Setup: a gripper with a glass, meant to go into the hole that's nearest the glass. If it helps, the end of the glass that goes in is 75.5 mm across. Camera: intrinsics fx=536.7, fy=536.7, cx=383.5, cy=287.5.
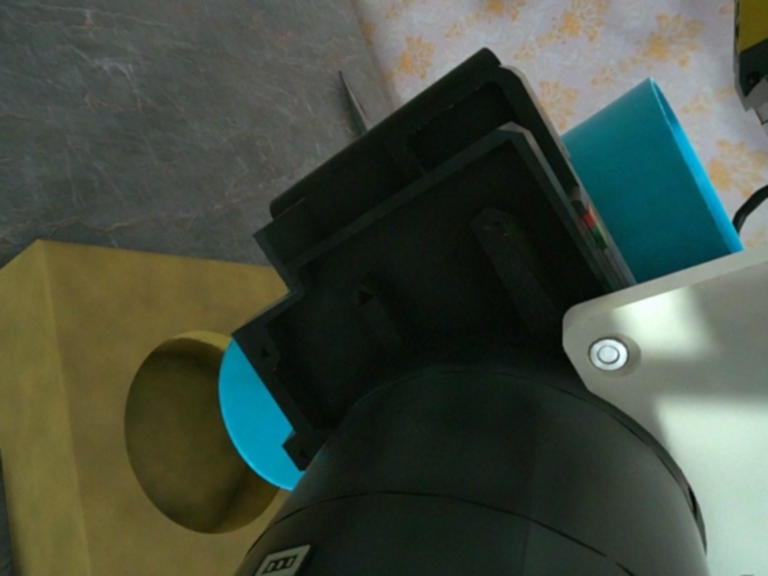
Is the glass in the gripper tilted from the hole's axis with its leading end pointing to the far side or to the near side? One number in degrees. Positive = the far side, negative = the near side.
6
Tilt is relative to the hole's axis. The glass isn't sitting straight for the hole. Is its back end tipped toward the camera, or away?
Toward
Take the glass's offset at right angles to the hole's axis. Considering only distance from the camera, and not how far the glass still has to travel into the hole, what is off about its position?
It is too far from the camera
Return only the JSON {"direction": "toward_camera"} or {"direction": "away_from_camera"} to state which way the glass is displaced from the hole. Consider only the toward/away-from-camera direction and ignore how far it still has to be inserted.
{"direction": "away_from_camera"}
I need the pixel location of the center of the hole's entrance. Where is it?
(218, 425)
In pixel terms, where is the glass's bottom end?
(296, 396)
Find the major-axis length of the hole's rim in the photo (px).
204 px
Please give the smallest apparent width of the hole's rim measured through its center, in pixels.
164 px
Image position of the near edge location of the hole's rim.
(128, 457)
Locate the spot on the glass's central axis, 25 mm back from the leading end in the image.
(337, 380)
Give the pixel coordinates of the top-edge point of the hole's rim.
(190, 331)
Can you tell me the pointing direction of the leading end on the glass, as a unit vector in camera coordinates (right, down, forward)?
[-0.74, 0.37, 0.56]
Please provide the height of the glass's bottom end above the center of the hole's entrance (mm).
18.2 mm
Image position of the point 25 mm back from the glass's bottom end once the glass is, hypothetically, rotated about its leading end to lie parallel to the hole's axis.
(341, 380)
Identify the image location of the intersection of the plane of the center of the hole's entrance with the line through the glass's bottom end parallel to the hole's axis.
(266, 407)
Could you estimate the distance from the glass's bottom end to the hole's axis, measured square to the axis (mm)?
27.8 mm
